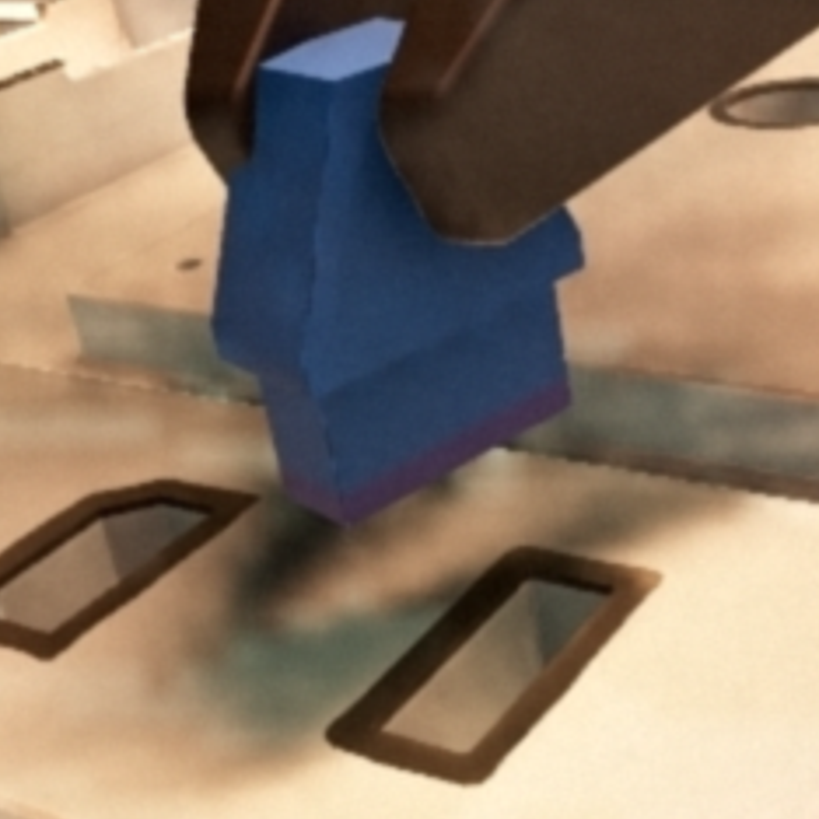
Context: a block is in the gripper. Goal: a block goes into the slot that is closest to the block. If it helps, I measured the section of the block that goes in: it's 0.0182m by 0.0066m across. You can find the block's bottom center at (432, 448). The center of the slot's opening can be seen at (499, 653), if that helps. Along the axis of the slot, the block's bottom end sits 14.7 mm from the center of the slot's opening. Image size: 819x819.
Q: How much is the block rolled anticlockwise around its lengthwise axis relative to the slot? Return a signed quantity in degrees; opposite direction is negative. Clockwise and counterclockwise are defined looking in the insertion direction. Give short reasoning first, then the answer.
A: Across its bottom, its midline runs from (315, 511) to (539, 392)
Matched to the slot, that would run from (347, 522) to (507, 384)
So it's rolled about 17° clockwise
Answer: -17

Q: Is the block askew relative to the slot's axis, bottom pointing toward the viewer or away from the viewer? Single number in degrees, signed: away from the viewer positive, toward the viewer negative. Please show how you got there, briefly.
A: If it were straight, the block would be seen about 63° from end-on
It's seen about 62° from end-on
Its top leans 63 - 62 = 1° toward the viewer, so its bottom points away from the viewer
Answer: 1

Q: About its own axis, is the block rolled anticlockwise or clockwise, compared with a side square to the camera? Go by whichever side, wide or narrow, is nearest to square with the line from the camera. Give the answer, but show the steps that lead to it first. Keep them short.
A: Across its bottom, its midline runs from (315, 511) to (539, 392)
Square to the camera, that would run from (289, 476) to (574, 421)
So it's rolled about 34° anticlockwise
Answer: anticlockwise

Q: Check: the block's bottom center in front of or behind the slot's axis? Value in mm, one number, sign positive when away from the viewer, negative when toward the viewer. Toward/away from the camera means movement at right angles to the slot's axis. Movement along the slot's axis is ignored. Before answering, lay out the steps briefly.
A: Bottom at (432, 448), slot at (499, 653)
Gap along the axis ≈ 14.7 mm
Pushed straight in, it lands at (466, 641)
Its miss has a component of 17.5 px away from the viewer
Scale that way ≈ 8.64 px/mm
Offset = 17.5 / 8.64 = 2.0 mm
Answer: 2.0

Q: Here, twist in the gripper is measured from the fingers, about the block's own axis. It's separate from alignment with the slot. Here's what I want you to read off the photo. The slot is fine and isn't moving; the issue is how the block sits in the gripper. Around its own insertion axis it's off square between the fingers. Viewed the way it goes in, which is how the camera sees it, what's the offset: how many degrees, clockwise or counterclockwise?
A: 20 degrees clockwise

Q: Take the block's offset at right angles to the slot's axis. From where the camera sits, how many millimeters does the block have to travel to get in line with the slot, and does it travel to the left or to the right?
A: 2.1 mm, to the right

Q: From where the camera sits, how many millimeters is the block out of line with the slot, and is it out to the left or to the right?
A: 2.1 mm, to the left
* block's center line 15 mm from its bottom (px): (390, 226)
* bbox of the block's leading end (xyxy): [284, 379, 573, 528]
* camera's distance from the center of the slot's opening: 10.7 cm
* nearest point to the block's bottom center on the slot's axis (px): (468, 458)
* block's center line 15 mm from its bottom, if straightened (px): (394, 225)
